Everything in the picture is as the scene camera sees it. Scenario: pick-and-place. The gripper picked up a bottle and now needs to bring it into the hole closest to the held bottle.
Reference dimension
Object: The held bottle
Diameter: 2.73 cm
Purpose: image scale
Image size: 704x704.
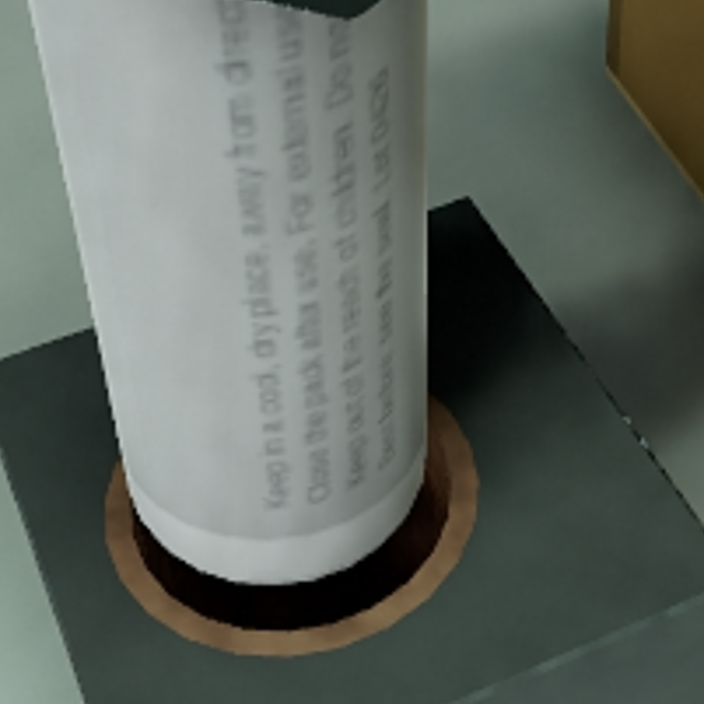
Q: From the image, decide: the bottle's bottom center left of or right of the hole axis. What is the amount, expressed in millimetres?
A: 1 mm left

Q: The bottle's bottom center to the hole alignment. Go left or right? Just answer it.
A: Right

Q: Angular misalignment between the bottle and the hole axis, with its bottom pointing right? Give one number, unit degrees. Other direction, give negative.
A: -3

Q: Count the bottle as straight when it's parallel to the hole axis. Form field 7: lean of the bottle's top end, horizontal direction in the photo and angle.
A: Right, 3°

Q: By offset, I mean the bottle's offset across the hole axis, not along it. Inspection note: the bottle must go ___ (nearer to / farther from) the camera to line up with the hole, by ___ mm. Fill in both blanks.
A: Nearer to, 1 mm

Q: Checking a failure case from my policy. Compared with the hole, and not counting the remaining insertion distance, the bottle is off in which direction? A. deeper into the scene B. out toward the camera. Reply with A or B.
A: A

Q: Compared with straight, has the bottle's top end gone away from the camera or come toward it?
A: Away

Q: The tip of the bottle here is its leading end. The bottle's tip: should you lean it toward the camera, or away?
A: away

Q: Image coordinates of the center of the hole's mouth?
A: (291, 492)

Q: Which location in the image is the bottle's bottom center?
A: (279, 475)

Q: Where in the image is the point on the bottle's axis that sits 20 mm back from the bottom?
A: (264, 323)

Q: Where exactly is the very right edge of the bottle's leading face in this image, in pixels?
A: (418, 453)

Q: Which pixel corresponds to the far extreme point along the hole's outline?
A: (269, 373)

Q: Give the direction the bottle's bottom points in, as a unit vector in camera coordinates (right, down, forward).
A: [0.00, 0.71, 0.71]

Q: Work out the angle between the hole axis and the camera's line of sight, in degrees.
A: 37

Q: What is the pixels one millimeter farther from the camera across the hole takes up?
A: 8.5

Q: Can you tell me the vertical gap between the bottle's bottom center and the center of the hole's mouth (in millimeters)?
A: 1

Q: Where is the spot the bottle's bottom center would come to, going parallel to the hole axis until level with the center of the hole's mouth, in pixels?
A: (280, 482)
